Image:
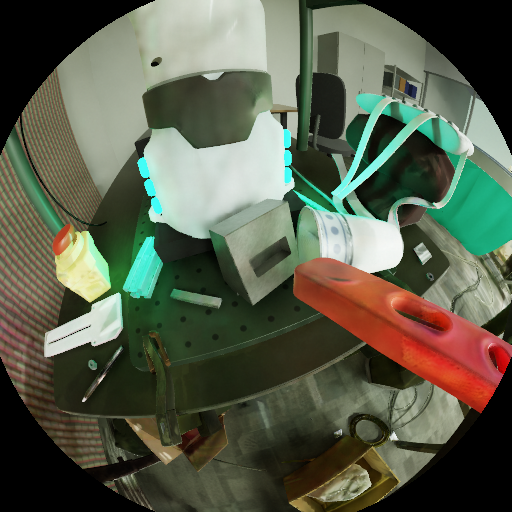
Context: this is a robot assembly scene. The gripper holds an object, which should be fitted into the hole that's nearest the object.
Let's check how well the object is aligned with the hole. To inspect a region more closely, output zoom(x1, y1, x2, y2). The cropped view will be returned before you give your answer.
zoom(212, 160, 512, 460)
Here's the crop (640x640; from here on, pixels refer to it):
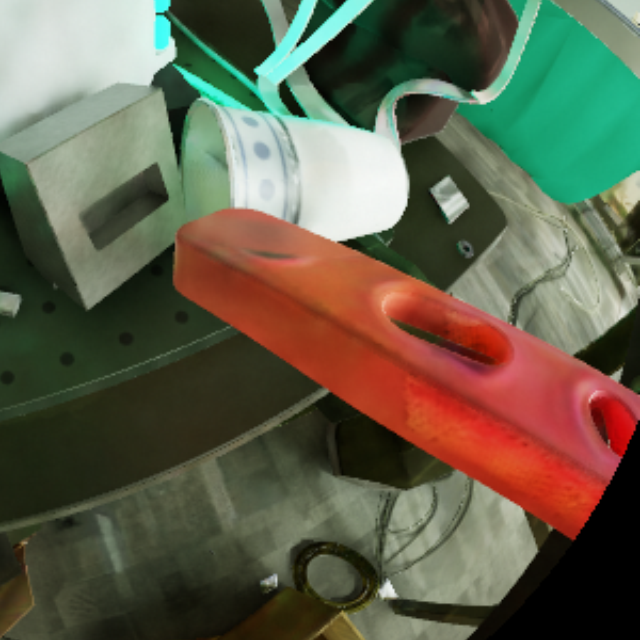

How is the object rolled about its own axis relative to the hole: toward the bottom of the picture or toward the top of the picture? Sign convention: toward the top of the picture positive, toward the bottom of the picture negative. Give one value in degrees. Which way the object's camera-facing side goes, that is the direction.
19

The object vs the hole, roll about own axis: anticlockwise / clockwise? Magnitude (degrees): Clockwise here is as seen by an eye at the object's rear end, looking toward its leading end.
clockwise, 19 degrees

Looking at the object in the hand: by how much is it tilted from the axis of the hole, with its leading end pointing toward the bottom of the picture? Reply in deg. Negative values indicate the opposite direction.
-1

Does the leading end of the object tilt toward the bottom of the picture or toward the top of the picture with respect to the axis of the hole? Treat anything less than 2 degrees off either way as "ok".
ok

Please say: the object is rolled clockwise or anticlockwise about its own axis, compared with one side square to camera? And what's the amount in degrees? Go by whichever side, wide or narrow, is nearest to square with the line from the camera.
anticlockwise, 33 degrees
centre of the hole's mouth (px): (127, 206)
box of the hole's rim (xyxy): [78, 162, 169, 251]
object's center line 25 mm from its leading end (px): (268, 273)
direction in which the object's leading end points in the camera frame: [-0.58, -0.33, 0.75]
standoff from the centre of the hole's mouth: 0.0349 m
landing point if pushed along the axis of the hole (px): (128, 204)
